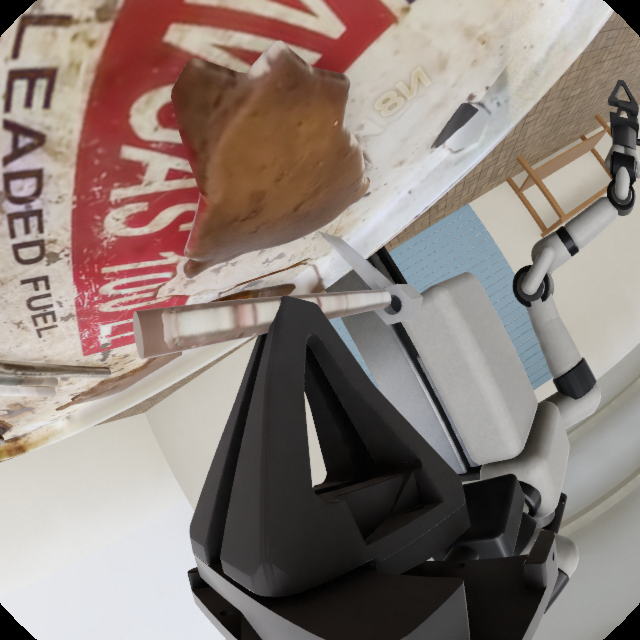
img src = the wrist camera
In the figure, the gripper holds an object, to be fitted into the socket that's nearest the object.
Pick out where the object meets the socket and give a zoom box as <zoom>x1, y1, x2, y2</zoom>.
<zoom>320, 240, 420, 340</zoom>
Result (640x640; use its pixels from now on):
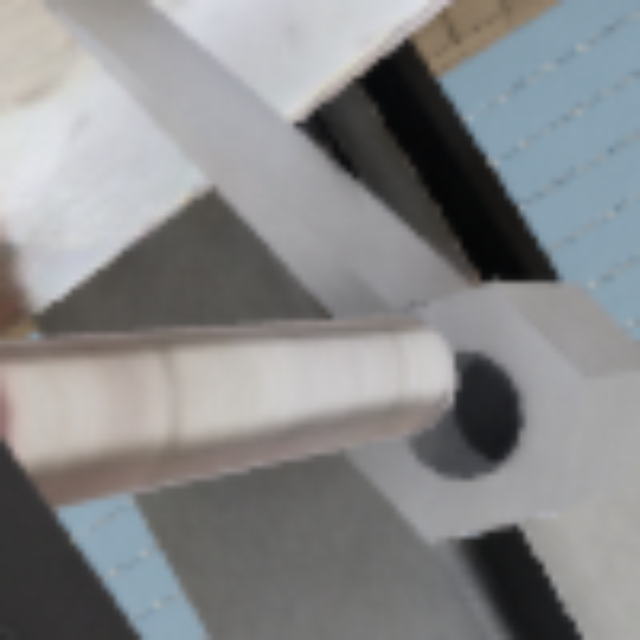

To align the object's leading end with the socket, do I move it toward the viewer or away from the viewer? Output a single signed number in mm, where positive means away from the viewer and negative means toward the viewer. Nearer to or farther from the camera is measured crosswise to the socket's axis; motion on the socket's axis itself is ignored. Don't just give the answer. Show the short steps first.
Leading end at [411, 374], socket at [460, 414]
Gap along the axis ≈ 4.5 mm
Pushed straight in, it lands at [429, 371]
Its miss has a component of 23.9 px away from the viewer
Scale that way ≈ 12.29 px/mm
Offset = 23.9 / 12.29 = 1.9 mm
=> -1.9

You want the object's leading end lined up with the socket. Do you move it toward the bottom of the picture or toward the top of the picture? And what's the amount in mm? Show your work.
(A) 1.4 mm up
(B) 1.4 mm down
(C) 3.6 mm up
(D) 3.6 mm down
Leading end at [411, 374], socket at [460, 414]
Gap along the axis ≈ 4.5 mm
Pushed straight in, it lands at [429, 371]
Its miss has a component of 47.5 px toward the top of the picture
Scale that way ≈ 13.03 px/mm
Offset = 47.5 / 13.03 = 3.6 mm
=> D

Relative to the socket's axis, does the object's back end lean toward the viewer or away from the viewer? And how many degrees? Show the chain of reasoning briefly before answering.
Leading end at [411, 374]
30 mm back along its center line: [160, 408]
If it were straight, that would be at [254, 393]
The difference has a component of 100.9 px away from the viewer
At about 14.77 px/mm, that's 100.9 / 14.77 = 6.8 mm
Its back end leans asin(6.8 / 30) = 13° that way, so its leading end points toward the viewer
=> Away, 13°
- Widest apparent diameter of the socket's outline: 131 px
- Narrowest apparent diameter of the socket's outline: 121 px
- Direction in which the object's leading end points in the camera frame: [0.69, -0.13, 0.71]
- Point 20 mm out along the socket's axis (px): [374, 432]
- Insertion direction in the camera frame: [0.51, -0.11, 0.85]
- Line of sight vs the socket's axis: 17°
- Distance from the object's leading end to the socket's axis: 4.1 mm
